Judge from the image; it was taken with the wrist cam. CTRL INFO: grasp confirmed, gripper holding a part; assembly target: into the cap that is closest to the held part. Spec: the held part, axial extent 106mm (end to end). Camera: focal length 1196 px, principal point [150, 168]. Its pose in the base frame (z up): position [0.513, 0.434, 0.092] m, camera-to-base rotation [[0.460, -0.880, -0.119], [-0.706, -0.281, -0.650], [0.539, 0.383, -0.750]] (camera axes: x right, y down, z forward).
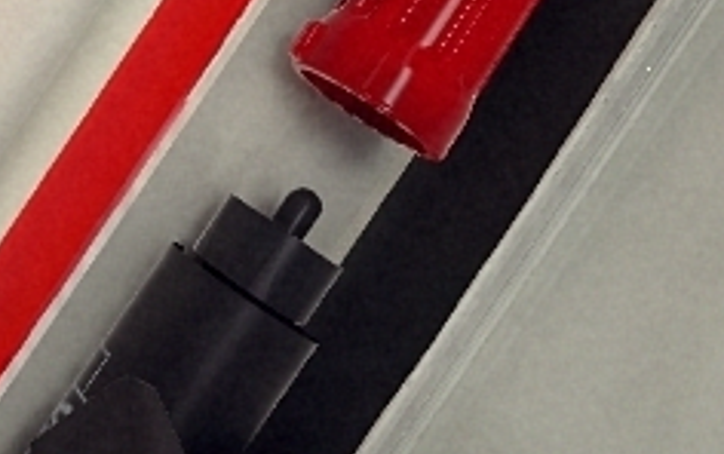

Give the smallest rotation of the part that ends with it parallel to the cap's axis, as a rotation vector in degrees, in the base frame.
[0, 0, 0]
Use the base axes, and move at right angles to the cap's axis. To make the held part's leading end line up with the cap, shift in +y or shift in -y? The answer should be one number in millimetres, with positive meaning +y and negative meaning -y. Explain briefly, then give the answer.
Move right ≈ -0.4 mm, along [-0.10, -0.66, 0.75]
Move away from the camera ≈ -1.9 mm, along [-0.11, -0.74, -0.67]
y: -0.4 × -0.66 + -1.9 × -0.74 = 1.7 mm
So: 1.7
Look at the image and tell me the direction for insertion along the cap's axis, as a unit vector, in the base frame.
[0.99, -0.15, 0.00]
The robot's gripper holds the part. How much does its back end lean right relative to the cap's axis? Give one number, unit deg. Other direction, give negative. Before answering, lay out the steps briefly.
Leading end at [313, 190]
20 mm back along its center line: [202, 351]
If it were straight, that would be at [203, 352]
The difference has a component of 1.5 px left
At about 9.84 px/mm, that's 1.5 / 9.84 = 0.2 mm
Its back end leans asin(0.2 / 20) = 1° that way, so its leading end points right
So: -1
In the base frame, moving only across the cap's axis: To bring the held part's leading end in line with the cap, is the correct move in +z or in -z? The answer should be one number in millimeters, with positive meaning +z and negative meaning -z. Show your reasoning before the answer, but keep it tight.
Move right ≈ -0.4 mm, along [-0.10, -0.66, 0.75]
Move away from the camera ≈ -1.9 mm, along [-0.11, -0.74, -0.67]
z: -0.4 × 0.75 + -1.9 × -0.67 = 1.0 mm
So: 1.0
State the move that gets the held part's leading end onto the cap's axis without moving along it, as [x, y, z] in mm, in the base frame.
[0.3, 1.7, 1.0]
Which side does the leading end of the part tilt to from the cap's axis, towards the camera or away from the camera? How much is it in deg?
0°
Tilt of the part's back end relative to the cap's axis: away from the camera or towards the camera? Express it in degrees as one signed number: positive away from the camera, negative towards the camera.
0
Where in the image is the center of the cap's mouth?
[363, 111]
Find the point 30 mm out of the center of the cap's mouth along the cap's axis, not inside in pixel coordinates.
[195, 358]
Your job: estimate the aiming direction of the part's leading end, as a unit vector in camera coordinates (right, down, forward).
[0.57, -0.82, -0.02]
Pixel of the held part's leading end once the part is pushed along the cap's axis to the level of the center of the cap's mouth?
[365, 115]
